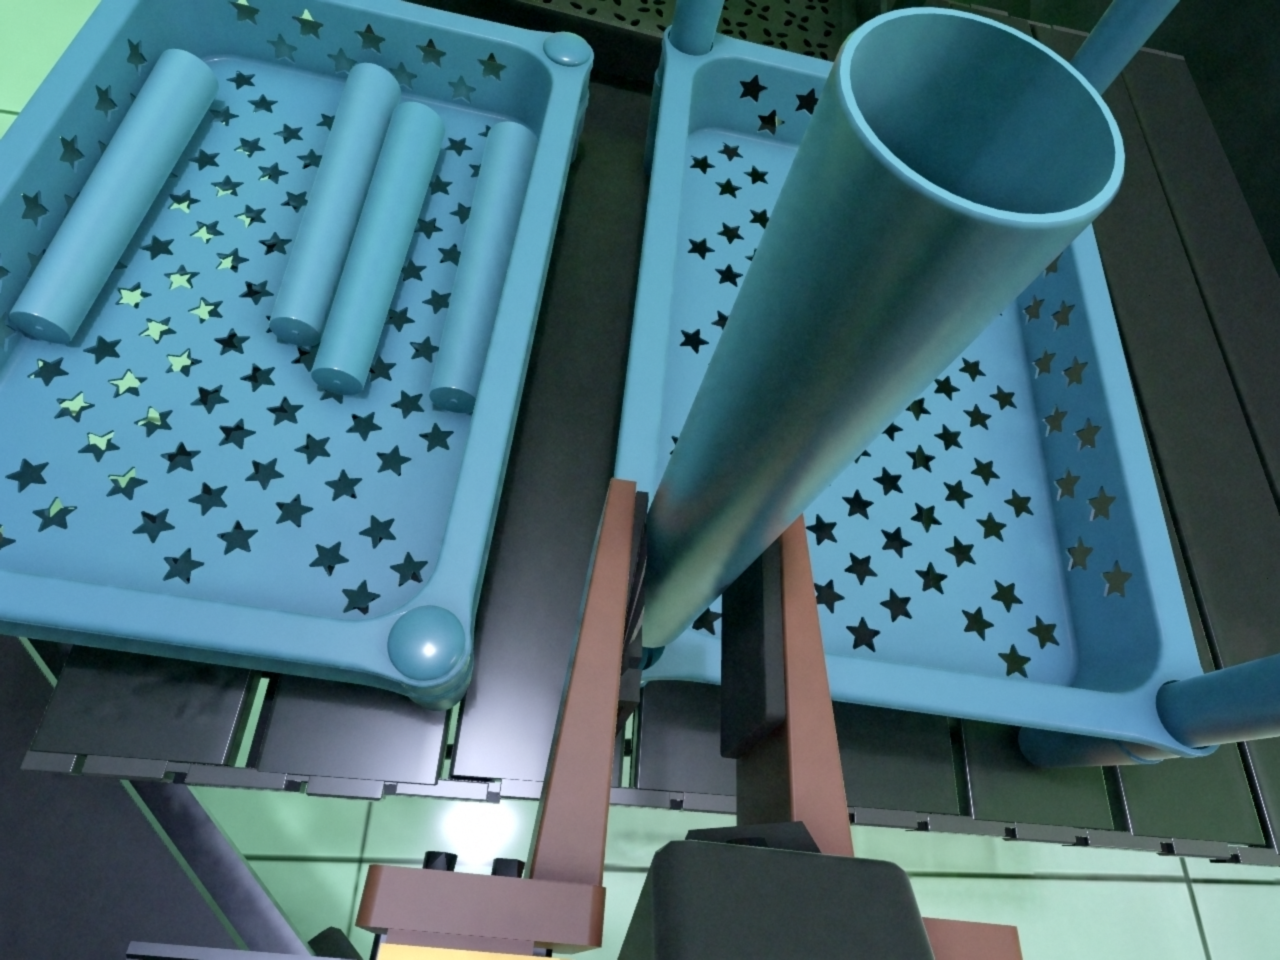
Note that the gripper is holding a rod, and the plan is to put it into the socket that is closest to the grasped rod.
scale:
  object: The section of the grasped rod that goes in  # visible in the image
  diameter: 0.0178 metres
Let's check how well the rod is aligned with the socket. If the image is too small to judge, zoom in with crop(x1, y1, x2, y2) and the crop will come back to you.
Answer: crop(530, 480, 790, 740)
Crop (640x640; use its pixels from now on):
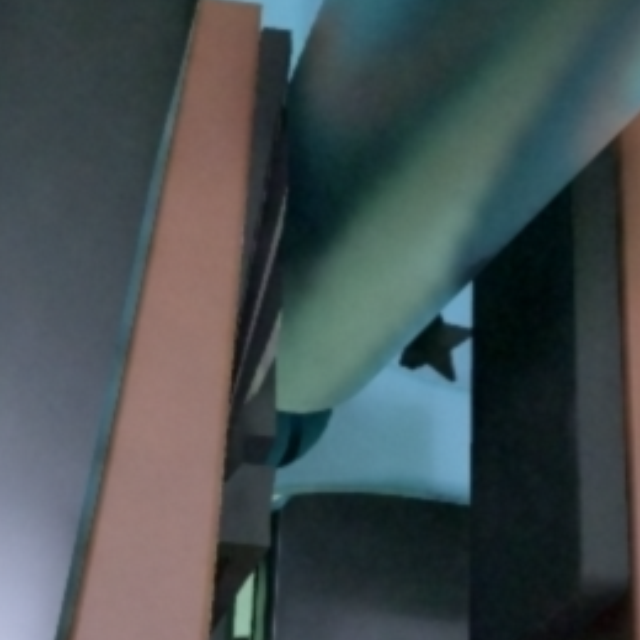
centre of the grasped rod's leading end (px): (294, 320)
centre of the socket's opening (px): (246, 382)
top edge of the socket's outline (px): (247, 295)
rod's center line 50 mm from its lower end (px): (427, 119)
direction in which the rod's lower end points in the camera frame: [-0.17, 0.42, 0.89]
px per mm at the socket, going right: 9.1
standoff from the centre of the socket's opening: 34.0 mm
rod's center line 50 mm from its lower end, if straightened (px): (431, 108)
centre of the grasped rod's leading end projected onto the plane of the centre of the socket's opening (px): (235, 410)

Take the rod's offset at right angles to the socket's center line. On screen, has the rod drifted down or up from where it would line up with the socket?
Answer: Down

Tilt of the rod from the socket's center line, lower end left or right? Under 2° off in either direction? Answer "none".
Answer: none

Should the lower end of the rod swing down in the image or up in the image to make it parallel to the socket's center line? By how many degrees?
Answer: down, 1°
